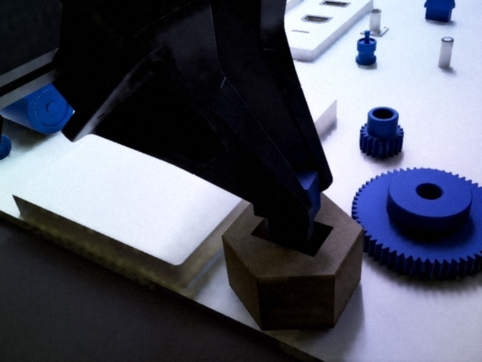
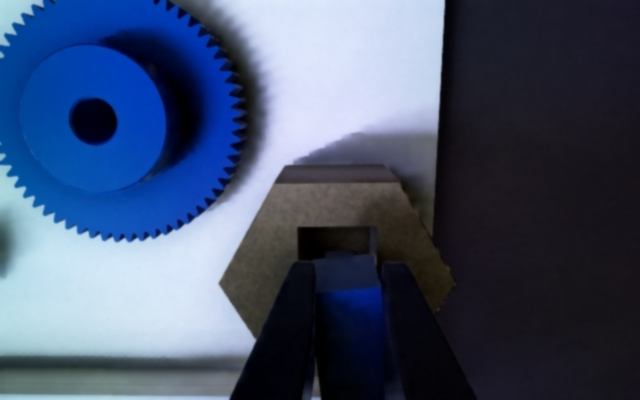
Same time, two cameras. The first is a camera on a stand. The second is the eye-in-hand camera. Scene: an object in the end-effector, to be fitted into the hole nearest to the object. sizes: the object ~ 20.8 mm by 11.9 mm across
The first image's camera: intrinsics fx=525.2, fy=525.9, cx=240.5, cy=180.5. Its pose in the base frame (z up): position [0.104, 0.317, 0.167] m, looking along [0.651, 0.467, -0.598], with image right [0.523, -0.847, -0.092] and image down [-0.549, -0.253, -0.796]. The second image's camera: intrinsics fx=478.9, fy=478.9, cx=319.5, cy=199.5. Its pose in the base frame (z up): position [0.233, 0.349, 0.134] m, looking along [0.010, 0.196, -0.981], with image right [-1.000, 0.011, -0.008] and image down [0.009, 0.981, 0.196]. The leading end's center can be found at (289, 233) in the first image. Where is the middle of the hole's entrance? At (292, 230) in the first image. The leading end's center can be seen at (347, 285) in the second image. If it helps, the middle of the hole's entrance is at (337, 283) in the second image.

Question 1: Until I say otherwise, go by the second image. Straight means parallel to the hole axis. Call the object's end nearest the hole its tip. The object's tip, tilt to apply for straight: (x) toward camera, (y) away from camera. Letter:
y

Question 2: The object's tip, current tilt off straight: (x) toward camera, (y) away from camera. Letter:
x

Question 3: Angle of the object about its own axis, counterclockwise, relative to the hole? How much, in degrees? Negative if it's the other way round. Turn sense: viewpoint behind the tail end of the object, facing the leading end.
6

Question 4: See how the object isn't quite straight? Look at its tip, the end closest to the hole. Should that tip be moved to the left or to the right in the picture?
Left

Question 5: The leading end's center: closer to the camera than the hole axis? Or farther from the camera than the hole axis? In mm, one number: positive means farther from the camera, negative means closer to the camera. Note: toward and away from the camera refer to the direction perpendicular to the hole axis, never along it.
0.3

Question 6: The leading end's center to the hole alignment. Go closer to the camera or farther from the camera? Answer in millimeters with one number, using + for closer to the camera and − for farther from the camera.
0.3
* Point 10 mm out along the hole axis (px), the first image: (291, 210)
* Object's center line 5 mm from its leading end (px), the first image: (288, 222)
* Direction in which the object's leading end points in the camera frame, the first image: [0.11, 0.82, 0.56]
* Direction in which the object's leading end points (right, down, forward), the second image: [0.04, -0.23, 0.97]
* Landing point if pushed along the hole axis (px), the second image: (347, 284)
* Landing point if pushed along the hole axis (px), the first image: (289, 234)
